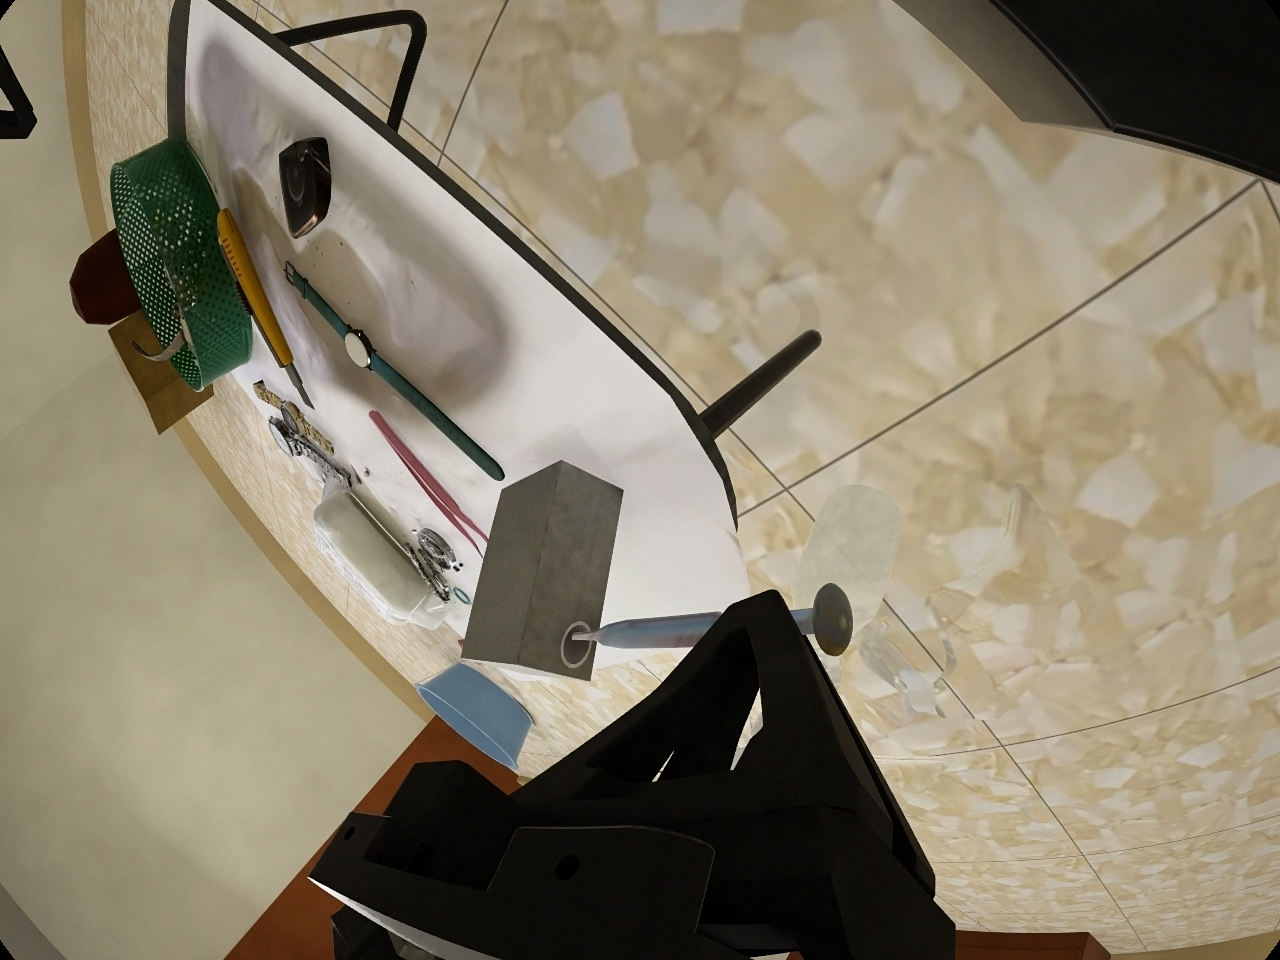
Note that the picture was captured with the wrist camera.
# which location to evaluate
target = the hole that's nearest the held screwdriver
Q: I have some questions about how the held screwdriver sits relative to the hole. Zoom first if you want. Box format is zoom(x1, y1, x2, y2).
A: zoom(520, 570, 640, 690)
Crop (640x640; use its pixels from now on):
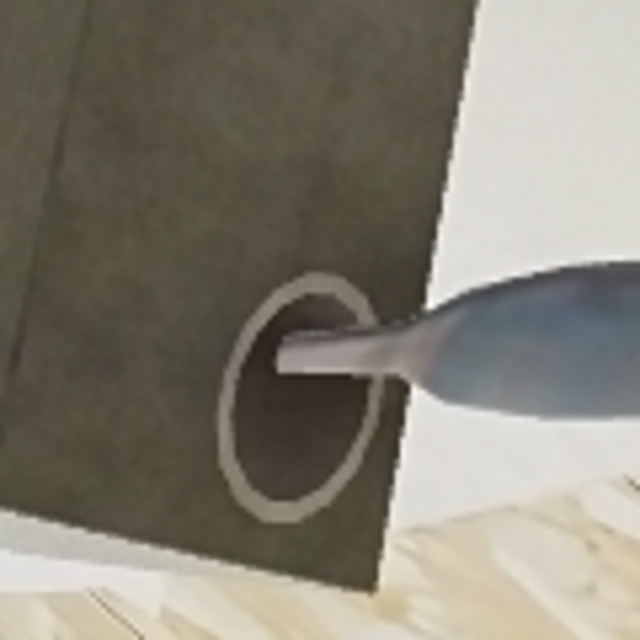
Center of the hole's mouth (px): (302, 397)
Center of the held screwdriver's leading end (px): (283, 352)
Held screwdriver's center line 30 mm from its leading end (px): (545, 347)
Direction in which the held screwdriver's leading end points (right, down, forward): [-0.63, 0.24, 0.74]
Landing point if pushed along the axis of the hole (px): (282, 352)
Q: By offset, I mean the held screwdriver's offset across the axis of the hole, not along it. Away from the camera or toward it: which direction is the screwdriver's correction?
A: Away from the camera.
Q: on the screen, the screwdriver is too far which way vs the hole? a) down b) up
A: b
